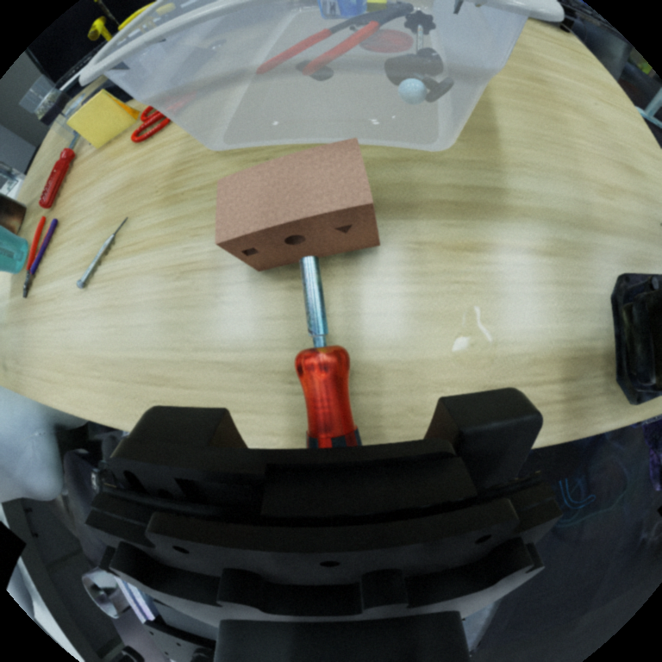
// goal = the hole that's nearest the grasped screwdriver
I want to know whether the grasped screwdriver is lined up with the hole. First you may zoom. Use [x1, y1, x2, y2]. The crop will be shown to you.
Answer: [240, 200, 350, 310]
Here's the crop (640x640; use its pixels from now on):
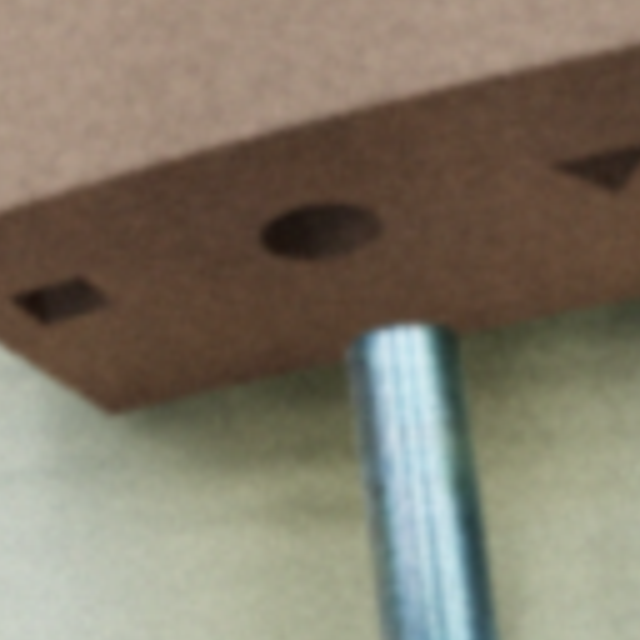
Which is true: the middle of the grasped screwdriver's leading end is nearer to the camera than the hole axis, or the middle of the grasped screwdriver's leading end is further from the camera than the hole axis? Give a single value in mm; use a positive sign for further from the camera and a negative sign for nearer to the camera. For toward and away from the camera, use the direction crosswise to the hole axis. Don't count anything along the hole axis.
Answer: 0
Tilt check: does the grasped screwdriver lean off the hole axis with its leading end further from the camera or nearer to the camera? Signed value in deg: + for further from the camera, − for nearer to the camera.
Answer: -6
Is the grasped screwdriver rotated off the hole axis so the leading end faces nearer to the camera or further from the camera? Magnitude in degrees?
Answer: 6° nearer
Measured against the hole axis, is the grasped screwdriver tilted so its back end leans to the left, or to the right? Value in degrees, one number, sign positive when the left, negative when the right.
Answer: 0
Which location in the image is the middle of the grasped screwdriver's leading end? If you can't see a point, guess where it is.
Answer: (402, 338)
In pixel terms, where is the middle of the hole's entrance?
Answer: (321, 232)
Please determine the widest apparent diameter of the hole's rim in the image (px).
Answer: 124
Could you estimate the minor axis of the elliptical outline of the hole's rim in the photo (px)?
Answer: 54
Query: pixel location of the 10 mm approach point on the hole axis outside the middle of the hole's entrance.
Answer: (331, 330)
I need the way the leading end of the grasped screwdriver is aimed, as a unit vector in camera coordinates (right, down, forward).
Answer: [-0.13, -0.99, 0.03]
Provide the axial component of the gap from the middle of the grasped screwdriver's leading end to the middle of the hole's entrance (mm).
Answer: 12
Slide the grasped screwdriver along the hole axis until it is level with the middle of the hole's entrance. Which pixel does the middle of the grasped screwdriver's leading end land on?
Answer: (389, 222)
